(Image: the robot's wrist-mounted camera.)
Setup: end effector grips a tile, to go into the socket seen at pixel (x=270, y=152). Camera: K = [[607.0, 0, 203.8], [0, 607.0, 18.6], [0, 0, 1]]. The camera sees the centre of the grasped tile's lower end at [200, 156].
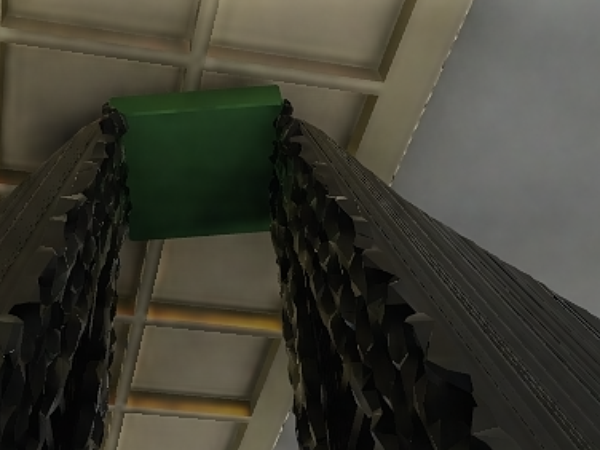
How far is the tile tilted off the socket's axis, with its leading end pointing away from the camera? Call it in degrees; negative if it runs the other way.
0
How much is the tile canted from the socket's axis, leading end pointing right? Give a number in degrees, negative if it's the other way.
0
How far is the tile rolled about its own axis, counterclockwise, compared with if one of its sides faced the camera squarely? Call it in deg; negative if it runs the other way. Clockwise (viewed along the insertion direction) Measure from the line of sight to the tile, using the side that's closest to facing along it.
4
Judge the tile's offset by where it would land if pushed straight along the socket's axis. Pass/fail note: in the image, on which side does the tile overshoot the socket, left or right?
Left
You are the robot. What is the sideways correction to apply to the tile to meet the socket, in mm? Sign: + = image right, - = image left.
+11 mm
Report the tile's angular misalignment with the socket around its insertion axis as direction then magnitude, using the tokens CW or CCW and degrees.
CCW 15
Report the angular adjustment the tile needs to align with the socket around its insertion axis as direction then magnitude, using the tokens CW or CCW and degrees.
CW 15
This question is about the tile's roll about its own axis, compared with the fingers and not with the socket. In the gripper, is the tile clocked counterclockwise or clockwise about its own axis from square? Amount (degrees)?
counterclockwise, 6°
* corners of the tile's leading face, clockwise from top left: [108, 96], [280, 83], [283, 209], [131, 220]
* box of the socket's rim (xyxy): [172, 68, 379, 224]
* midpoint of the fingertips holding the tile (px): [200, 145]
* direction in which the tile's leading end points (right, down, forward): [-0.02, -0.47, 0.88]
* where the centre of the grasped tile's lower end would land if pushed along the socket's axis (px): [200, 154]
